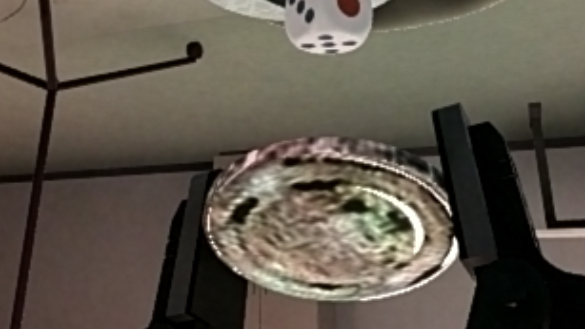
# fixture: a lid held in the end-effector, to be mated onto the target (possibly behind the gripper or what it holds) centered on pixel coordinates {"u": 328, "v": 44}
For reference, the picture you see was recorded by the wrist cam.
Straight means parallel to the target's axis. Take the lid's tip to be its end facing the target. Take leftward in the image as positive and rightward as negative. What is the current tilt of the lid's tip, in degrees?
-2°
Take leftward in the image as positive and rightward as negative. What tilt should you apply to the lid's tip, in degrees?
2°
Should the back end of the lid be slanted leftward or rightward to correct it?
It should be slanted rightward.
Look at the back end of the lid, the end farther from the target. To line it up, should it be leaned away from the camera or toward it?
Away
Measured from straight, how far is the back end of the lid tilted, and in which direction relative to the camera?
31°, toward the camera
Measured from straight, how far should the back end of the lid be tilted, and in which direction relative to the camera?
31°, away from the camera
